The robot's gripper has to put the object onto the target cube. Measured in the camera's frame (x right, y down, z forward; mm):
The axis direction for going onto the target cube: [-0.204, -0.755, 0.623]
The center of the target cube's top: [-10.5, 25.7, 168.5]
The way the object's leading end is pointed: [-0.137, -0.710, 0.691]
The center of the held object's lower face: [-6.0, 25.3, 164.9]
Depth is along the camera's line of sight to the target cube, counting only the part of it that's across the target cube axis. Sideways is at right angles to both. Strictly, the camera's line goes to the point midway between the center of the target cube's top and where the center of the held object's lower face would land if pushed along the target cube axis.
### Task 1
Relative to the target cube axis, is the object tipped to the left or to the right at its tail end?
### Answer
left
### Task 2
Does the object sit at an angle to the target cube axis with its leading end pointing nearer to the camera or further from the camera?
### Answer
further
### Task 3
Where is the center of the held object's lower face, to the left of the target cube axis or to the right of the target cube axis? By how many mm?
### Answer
right, 4.2 mm
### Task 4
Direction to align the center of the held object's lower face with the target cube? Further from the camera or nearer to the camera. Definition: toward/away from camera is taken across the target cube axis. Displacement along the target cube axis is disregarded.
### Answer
further
